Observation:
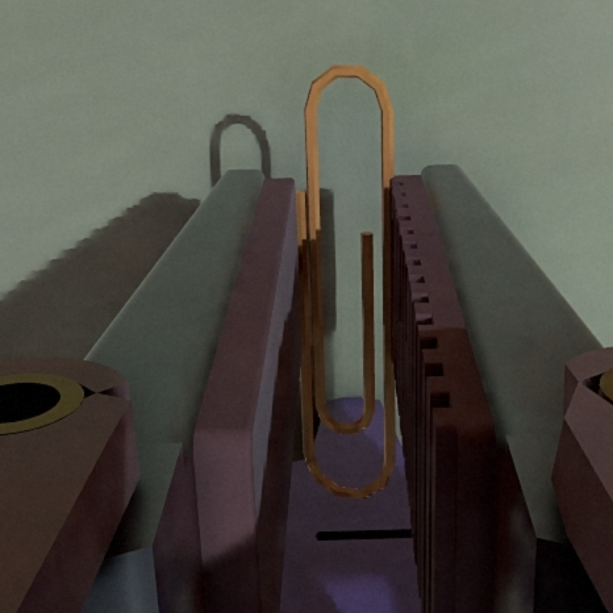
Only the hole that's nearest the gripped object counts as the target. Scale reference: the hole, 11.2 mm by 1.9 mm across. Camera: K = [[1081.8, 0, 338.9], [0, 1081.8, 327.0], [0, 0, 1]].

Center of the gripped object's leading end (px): (349, 497)
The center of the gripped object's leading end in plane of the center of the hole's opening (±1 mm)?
No
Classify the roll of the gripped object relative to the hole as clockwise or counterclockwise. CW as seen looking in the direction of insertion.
Clockwise
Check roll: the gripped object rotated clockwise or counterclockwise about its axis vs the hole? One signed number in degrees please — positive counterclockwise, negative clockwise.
-16.3
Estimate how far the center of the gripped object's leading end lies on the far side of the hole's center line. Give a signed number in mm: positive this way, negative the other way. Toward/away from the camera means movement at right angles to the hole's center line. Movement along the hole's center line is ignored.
0.3
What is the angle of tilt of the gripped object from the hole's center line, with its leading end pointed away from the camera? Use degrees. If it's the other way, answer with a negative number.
-0.9
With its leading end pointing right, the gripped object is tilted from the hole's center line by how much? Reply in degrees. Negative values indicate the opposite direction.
0.3
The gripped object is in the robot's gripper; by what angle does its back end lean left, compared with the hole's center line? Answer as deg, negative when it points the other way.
0.3
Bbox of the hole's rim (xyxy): [314, 528, 415, 540]
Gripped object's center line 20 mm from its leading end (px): (346, 329)
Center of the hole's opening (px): (364, 534)
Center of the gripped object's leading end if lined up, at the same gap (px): (364, 498)
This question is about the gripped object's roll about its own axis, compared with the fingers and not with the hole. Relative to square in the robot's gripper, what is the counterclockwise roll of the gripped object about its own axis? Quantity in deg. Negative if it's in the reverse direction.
-14.8
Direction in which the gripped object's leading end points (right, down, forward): [0.02, 0.93, 0.36]
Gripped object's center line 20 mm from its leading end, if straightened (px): (347, 330)
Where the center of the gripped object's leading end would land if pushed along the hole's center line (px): (350, 533)
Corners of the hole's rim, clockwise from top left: (314, 531), (413, 528), (415, 537), (314, 540)
